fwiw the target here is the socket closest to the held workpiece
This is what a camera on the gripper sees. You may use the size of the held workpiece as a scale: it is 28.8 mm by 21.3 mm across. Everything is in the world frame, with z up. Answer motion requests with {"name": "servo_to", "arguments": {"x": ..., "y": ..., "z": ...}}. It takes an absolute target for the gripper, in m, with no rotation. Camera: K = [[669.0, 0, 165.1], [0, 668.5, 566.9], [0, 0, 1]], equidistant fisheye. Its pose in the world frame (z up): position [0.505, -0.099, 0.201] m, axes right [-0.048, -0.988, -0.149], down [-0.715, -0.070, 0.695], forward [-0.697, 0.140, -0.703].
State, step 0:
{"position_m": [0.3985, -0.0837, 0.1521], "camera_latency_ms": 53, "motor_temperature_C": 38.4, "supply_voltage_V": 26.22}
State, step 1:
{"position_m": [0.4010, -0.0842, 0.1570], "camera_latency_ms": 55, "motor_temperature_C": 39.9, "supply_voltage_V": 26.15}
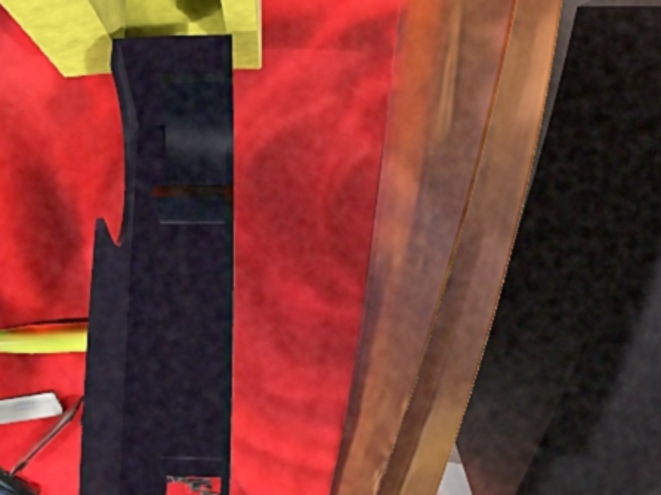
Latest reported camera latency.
55 ms

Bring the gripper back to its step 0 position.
{"name": "servo_to", "arguments": {"x": 0.3985, "y": -0.0837, "z": 0.1521}}
